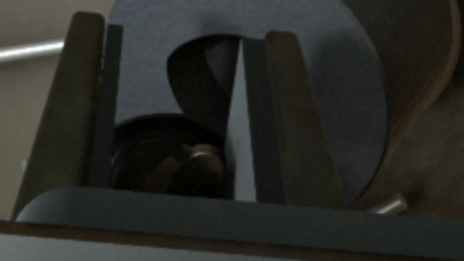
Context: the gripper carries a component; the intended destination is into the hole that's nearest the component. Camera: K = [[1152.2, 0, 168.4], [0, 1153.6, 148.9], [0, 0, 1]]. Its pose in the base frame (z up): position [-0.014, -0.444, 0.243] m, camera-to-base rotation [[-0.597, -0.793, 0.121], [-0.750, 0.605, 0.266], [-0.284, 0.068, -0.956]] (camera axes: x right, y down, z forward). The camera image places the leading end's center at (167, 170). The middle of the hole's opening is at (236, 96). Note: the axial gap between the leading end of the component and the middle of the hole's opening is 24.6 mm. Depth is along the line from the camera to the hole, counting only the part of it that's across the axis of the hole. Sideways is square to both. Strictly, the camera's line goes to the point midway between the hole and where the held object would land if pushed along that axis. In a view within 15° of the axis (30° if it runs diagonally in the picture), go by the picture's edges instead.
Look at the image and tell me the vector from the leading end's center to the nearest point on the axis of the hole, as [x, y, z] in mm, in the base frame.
[0.3, -0.1, 0.1]

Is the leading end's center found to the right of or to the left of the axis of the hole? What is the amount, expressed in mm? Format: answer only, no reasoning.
0 mm

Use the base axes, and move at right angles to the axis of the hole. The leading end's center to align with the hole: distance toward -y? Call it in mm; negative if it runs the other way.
0

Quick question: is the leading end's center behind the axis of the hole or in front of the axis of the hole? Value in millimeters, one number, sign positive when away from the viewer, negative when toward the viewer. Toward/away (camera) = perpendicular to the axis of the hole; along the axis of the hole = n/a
0

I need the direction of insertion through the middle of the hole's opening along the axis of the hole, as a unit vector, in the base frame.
[0.18, -0.42, -0.89]
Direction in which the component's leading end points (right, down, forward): [0.06, -0.61, 0.79]
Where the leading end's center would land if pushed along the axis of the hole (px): (237, 98)

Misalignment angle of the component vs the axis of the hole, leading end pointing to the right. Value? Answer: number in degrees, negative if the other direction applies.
-23

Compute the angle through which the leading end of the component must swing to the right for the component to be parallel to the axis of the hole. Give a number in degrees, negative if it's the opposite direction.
+23
